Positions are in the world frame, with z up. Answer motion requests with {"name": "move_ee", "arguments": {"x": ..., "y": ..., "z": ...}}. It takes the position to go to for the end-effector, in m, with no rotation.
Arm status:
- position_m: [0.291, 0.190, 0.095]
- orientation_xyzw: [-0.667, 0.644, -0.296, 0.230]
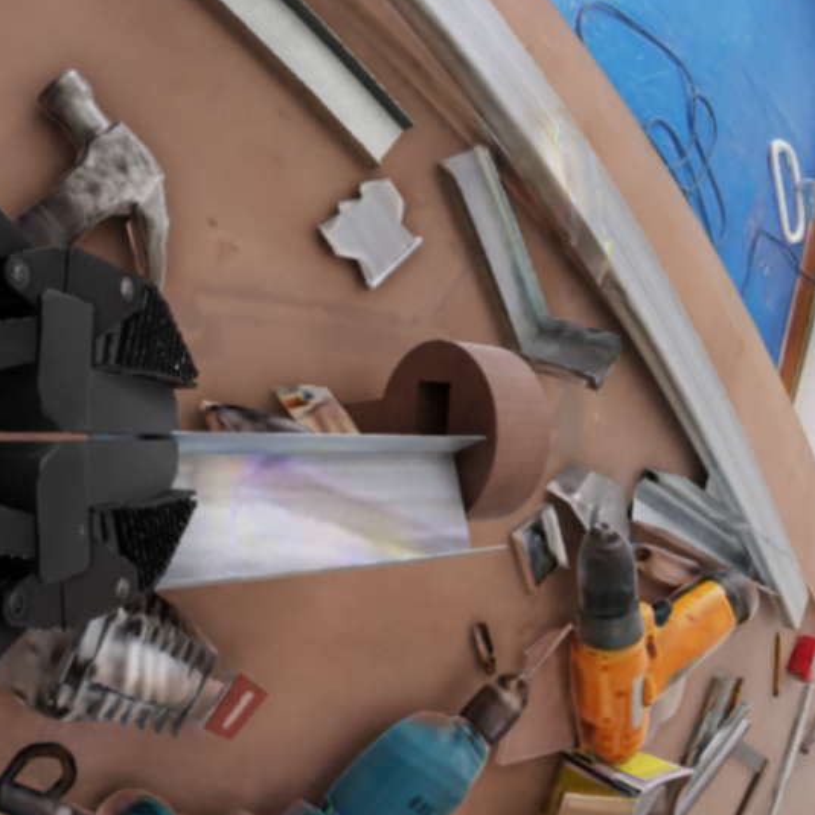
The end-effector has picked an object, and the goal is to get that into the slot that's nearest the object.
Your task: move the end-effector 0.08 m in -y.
{"name": "move_ee", "arguments": {"x": 0.291, "y": 0.110, "z": 0.095}}
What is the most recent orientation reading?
[-0.667, 0.644, -0.296, 0.230]
